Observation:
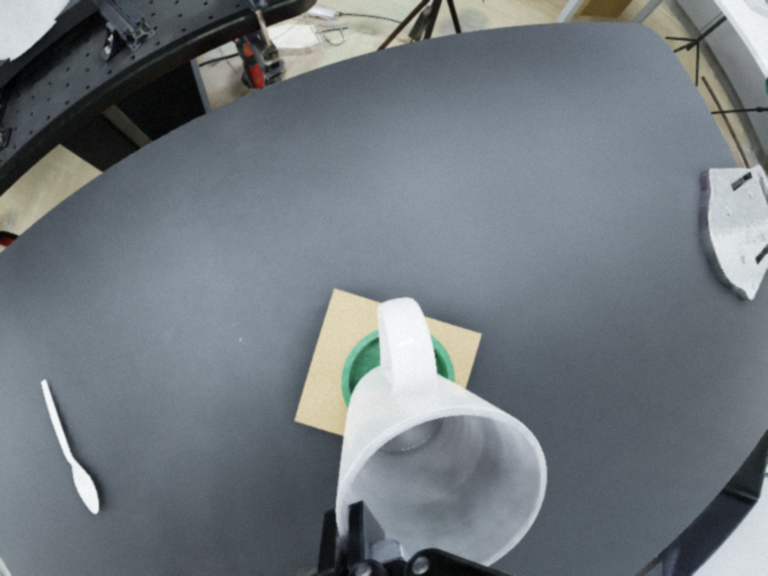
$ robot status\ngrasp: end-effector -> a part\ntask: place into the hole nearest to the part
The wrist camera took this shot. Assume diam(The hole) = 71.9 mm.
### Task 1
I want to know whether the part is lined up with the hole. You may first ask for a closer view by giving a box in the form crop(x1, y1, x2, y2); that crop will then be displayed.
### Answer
crop(220, 230, 540, 550)
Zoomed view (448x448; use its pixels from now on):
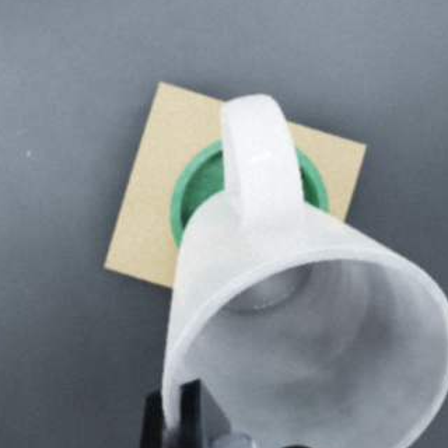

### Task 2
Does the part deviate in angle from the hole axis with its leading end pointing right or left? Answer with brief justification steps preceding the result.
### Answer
Leading end at (249, 249)
50 mm back along its center line: (268, 287)
If it were straight, that would be at (265, 278)
The difference has a component of 3.5 px right
At about 2.44 px/mm, that's 3.5 / 2.44 = 1.4 mm
Its rear end leans asin(1.4 / 50) = 2° that way, so its leading end points left
=> Left

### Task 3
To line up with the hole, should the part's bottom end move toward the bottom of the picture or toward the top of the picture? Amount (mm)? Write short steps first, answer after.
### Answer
Leading end at (249, 249), hole at (250, 213)
Gap along the axis ≈ 5.6 mm
Pushed straight in, it lands at (248, 247)
Its miss has a component of 33.9 px toward the bottom of the picture
Scale that way ≈ 1.9 px/mm
Offset = 33.9 / 1.9 = 17.8 mm
=> 17.8 mm up

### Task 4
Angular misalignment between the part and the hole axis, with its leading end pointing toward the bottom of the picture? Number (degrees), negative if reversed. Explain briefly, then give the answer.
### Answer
Leading end at (249, 249)
50 mm back along its center line: (268, 287)
If it were straight, that would be at (265, 278)
The difference has a component of 10.0 px toward the bottom of the picture
At about 2.3 px/mm, that's 10.0 / 2.3 = 4.3 mm
Its rear end leans asin(4.3 / 50) = 5° that way, so its leading end points toward the top of the picture
=> -5
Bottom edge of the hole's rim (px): (250, 280)
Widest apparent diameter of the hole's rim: 141 px
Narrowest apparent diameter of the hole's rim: 135 px
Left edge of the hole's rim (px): (179, 214)
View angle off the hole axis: 12°
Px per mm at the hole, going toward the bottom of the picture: 1.9
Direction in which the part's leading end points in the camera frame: [-0.11, 0.01, 0.99]
